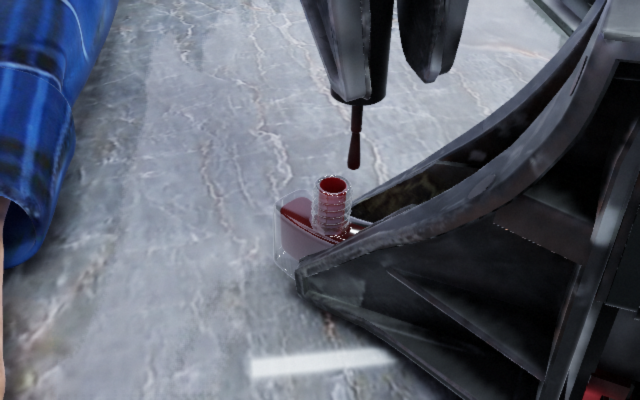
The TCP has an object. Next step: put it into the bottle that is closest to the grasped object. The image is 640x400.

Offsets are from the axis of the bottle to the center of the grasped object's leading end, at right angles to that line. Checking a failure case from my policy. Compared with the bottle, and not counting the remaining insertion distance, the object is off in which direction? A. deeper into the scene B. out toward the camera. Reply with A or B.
A

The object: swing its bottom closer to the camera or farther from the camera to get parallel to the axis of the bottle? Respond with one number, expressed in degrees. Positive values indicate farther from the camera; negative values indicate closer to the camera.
2

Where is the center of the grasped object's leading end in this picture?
(353, 167)

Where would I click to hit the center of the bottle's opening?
(333, 184)

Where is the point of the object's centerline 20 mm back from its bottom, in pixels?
(356, 108)

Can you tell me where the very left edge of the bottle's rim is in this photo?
(320, 184)

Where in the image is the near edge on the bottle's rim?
(332, 193)

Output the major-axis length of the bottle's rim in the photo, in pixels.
25 px

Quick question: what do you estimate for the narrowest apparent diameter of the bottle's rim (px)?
16 px

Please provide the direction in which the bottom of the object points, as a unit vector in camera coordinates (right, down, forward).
[-0.01, 0.78, 0.62]

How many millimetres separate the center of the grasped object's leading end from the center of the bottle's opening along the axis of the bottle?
0.4 mm

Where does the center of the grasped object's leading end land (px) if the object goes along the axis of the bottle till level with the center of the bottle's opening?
(353, 168)

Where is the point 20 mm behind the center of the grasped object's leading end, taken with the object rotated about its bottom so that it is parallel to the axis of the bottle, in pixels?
(357, 109)
